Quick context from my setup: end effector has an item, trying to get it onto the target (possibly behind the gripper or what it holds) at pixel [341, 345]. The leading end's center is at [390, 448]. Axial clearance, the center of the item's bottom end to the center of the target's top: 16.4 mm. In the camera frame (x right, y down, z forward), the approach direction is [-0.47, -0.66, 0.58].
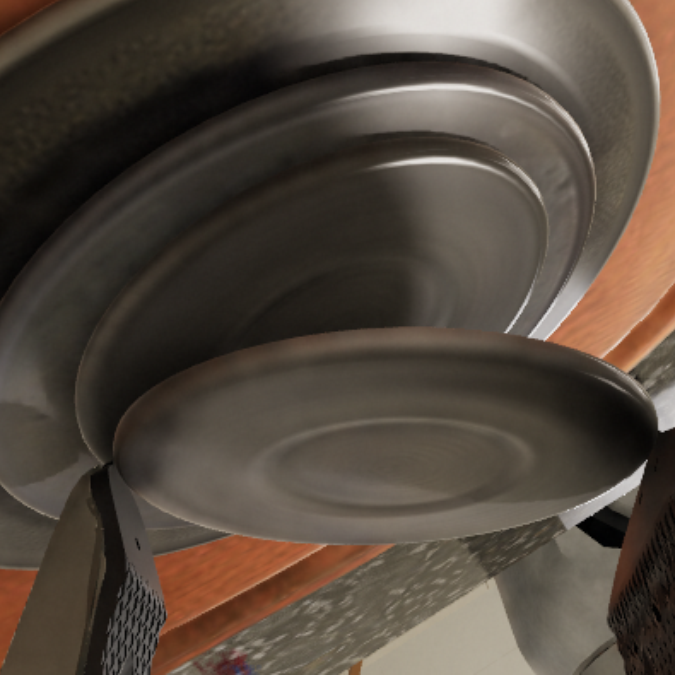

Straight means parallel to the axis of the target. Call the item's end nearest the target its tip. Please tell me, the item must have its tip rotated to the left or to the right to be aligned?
To the left.
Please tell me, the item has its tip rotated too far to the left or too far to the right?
Too far to the right.
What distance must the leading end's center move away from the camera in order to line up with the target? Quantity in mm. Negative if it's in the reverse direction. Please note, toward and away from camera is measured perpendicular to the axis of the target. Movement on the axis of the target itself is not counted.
-4.1
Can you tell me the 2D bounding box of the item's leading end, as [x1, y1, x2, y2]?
[115, 324, 654, 528]
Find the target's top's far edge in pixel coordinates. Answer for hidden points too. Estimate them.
[391, 438]
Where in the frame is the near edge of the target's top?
[264, 202]
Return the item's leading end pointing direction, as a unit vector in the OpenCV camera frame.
[-0.06, -0.80, 0.59]
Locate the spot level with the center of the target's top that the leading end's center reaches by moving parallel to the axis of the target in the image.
[342, 360]
